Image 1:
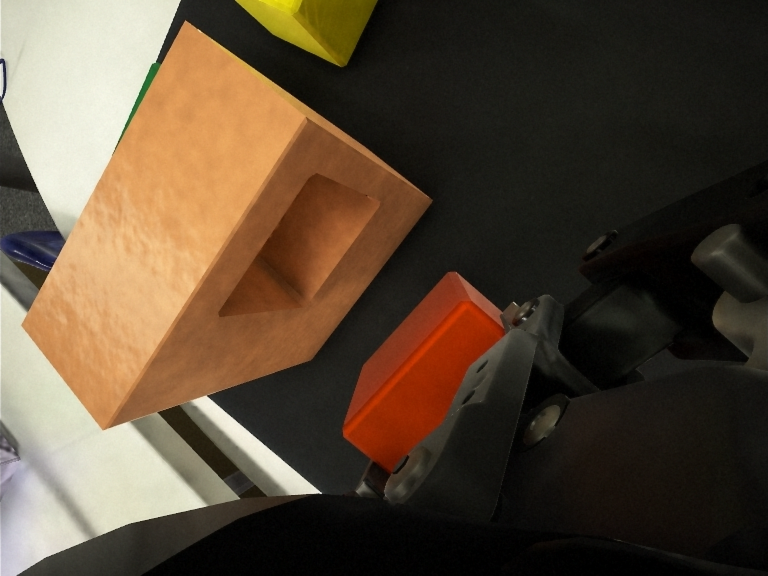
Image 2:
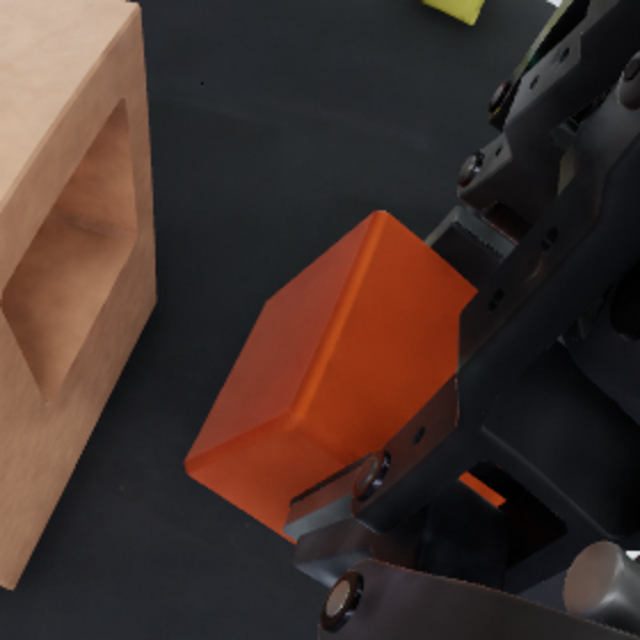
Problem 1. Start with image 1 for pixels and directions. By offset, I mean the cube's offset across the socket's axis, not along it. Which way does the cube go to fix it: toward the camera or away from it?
Toward the camera, 2 mm.
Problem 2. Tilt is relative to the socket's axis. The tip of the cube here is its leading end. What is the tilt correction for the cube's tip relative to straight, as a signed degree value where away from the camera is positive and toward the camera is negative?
+19°
